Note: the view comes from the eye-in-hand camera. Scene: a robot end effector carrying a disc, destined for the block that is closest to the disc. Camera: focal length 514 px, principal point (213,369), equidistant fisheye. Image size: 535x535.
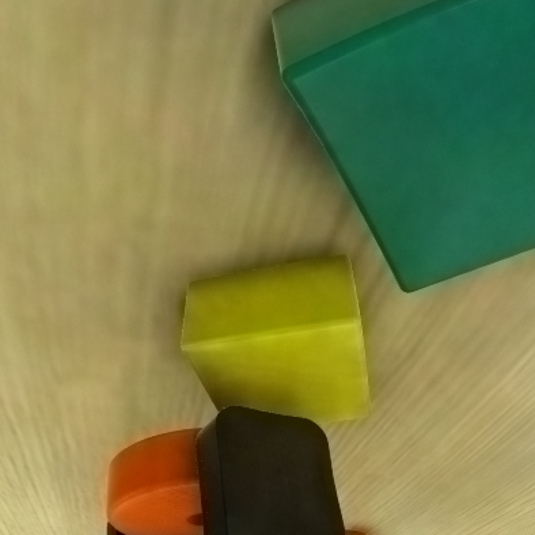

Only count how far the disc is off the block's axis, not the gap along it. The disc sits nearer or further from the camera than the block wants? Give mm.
Further, 12 mm.
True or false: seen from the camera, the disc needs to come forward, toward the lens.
True
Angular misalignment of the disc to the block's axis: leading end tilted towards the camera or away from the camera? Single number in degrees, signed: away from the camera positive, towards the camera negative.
-1
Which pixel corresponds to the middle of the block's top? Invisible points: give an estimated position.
(285,387)
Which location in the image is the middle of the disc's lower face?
(202,470)
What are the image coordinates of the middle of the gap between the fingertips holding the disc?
(198,466)
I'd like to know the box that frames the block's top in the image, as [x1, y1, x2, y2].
[177, 319, 371, 435]
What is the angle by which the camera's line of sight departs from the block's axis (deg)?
56 deg
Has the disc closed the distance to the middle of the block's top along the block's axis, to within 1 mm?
no
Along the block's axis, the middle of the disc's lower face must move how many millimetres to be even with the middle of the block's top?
12 mm
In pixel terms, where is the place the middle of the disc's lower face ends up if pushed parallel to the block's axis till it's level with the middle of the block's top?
(205,418)
